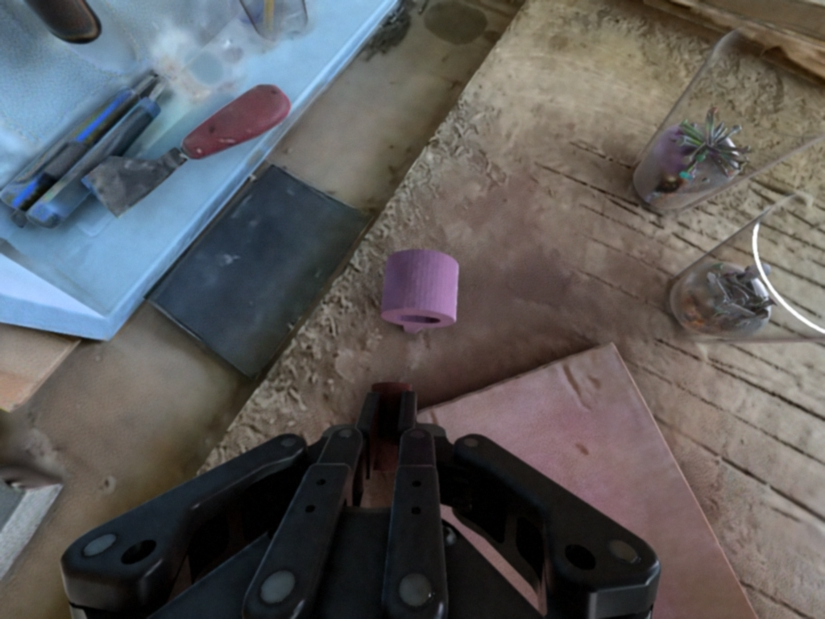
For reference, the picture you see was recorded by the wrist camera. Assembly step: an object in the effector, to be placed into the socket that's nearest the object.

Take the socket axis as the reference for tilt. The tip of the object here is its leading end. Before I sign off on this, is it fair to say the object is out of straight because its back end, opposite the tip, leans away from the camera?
No
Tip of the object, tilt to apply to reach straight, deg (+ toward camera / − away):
3°
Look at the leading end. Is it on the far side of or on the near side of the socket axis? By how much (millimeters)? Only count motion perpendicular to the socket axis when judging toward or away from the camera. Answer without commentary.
6.5 mm to the far side
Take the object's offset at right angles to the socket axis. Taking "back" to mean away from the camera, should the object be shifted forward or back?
forward
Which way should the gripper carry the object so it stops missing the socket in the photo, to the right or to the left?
It should carry it to the right.
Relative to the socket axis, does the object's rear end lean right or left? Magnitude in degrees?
5° right
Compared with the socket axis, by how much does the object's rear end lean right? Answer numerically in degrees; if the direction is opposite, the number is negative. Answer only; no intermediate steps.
5
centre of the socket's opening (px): (417, 319)
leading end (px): (391, 382)
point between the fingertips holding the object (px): (391, 410)
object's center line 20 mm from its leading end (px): (390, 425)
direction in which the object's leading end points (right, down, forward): [0.00, -0.95, 0.32]
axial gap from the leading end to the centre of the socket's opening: 32.7 mm
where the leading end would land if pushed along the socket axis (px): (397, 320)
